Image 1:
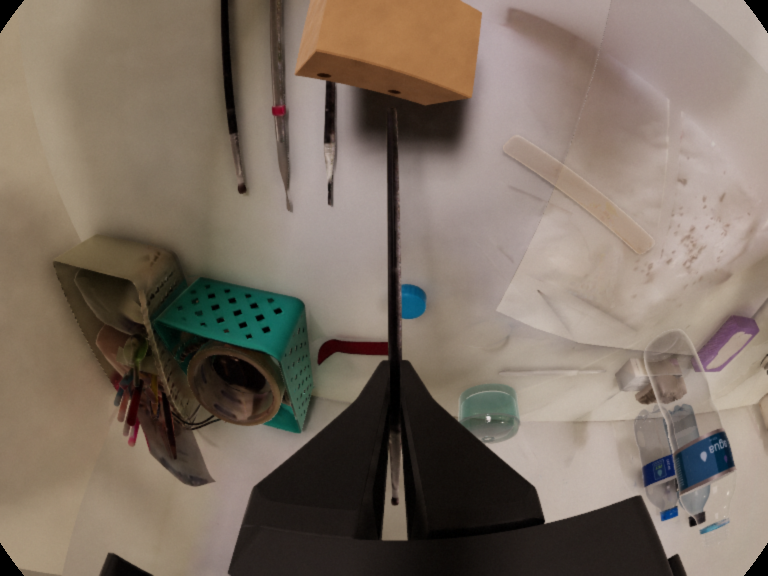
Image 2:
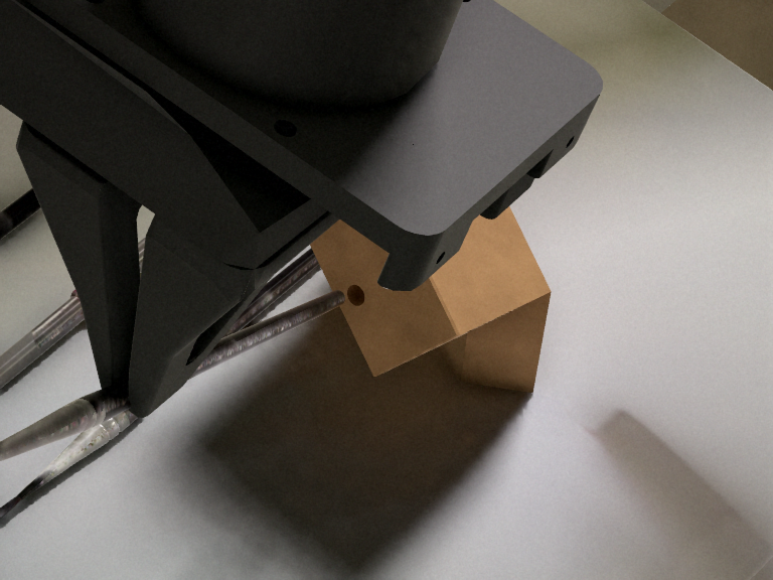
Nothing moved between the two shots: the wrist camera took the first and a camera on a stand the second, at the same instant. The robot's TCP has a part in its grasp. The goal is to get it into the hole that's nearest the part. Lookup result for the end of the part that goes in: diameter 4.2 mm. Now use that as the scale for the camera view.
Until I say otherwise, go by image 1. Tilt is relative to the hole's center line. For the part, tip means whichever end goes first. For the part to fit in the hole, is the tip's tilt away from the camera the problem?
Yes
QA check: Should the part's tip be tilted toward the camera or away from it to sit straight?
The tip should be tilted 14.2° toward the camera.
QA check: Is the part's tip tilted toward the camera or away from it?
The tip is tilted 14.2° away from the camera.
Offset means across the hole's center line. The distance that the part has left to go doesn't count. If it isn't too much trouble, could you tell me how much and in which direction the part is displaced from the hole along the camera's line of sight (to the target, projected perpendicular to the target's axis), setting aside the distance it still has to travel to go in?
2.2 mm toward the camera
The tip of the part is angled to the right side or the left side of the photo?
It is angled to the left side.
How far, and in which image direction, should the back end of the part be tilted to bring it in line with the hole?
8.6° to the left
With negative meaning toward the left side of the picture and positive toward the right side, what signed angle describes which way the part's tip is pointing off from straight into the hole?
-8.6°
